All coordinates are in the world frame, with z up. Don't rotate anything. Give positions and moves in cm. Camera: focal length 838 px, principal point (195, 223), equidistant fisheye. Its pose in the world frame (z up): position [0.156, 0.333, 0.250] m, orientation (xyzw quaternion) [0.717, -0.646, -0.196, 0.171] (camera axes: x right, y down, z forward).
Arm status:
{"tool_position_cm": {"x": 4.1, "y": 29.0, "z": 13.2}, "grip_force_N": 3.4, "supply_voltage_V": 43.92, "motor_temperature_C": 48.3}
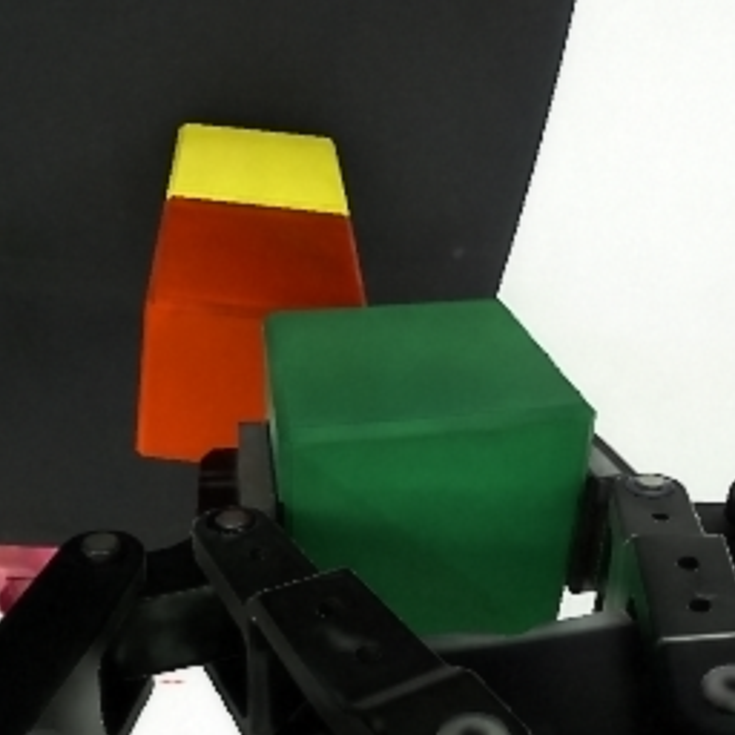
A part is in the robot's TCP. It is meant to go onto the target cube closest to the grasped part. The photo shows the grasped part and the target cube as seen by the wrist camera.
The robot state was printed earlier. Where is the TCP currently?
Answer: {"x": 4.1, "y": 29.0, "z": 13.2}
